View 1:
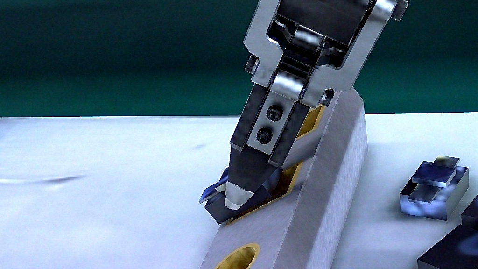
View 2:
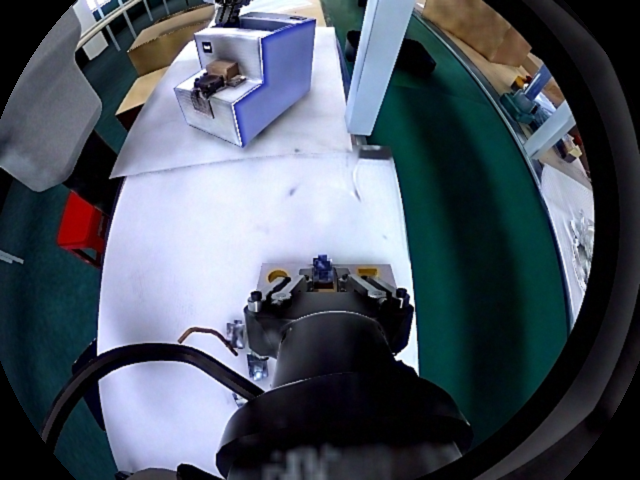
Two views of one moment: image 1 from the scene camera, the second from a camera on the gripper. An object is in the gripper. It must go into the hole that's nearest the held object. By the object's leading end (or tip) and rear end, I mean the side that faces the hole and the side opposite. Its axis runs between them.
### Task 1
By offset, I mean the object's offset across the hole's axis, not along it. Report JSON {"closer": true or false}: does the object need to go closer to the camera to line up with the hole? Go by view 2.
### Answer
{"closer": true}

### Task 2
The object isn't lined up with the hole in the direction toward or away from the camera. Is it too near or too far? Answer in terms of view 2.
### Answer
Too far

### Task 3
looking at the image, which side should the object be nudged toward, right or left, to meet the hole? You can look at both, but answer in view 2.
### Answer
right
